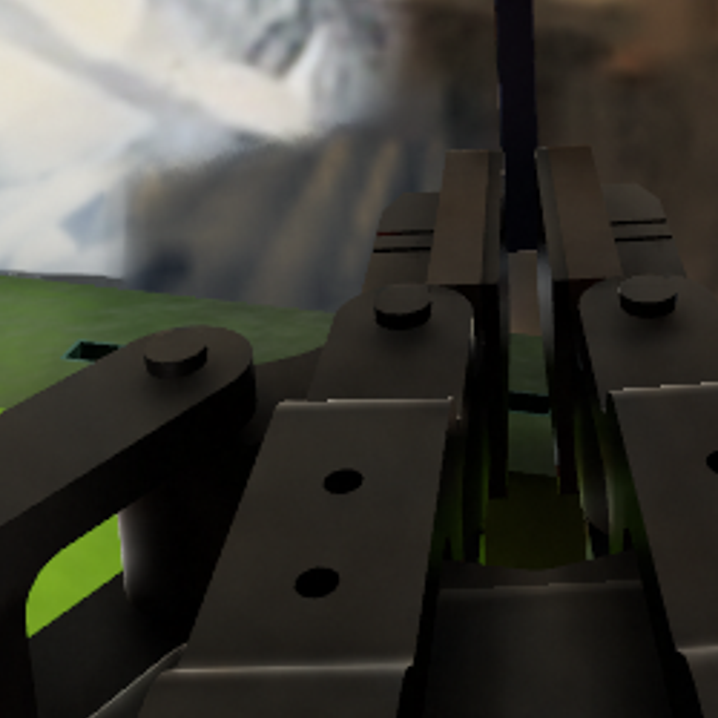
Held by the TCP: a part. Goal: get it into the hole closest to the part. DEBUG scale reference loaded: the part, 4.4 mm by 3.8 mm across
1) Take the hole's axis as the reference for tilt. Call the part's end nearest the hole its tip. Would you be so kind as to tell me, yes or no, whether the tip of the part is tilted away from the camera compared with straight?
No

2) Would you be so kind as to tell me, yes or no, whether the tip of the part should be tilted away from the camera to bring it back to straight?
Yes

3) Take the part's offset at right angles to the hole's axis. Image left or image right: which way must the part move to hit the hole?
Image right

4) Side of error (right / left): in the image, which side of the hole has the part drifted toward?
Left

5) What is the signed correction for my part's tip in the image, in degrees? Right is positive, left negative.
-6°

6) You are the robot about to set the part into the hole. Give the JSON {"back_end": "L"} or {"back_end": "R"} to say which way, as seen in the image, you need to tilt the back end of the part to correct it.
{"back_end": "R"}
